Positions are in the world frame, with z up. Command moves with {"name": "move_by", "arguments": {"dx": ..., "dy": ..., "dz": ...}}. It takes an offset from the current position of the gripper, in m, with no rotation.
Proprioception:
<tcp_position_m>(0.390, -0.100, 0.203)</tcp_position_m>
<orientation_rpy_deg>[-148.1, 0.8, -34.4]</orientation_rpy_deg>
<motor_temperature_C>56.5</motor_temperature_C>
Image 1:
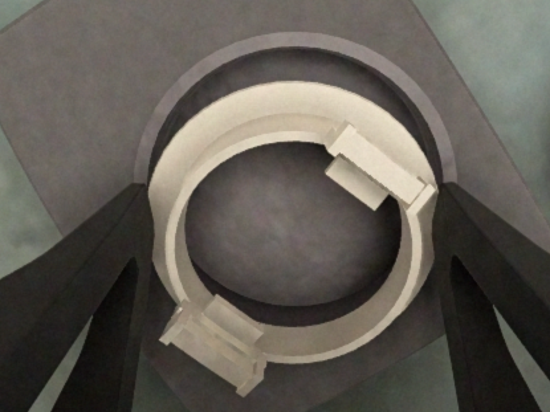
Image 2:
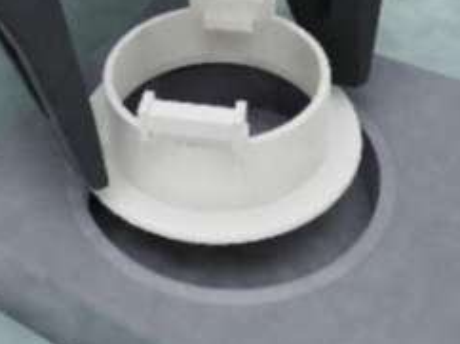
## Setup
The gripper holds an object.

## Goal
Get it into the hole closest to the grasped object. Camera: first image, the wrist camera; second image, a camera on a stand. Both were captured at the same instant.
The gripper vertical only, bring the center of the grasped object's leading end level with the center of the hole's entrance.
{"name": "move_by", "arguments": {"dx": 0.000, "dy": 0.000, "dz": -0.003}}
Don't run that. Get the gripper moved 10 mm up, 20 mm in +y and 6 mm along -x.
{"name": "move_by", "arguments": {"dx": -0.006, "dy": 0.020, "dz": 0.010}}
